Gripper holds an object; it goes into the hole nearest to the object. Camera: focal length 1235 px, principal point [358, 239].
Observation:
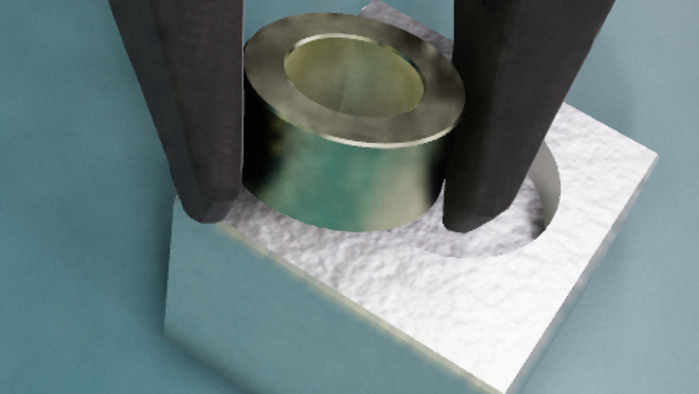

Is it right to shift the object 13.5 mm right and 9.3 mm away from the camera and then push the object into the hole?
Not yet. Swing the object's tail end 12 degrees towards the camera, pivoting on its bottom. Then make that move, and push it straight in.
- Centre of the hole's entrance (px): [453, 167]
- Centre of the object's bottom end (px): [335, 160]
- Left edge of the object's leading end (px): [230, 131]
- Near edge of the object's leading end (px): [311, 227]
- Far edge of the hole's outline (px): [472, 91]
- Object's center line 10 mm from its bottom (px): [352, 89]
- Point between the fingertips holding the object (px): [349, 175]
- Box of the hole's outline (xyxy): [343, 86, 560, 257]
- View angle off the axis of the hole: 42 degrees
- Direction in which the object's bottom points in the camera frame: [-0.19, 0.74, 0.64]
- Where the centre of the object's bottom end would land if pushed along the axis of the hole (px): [328, 192]
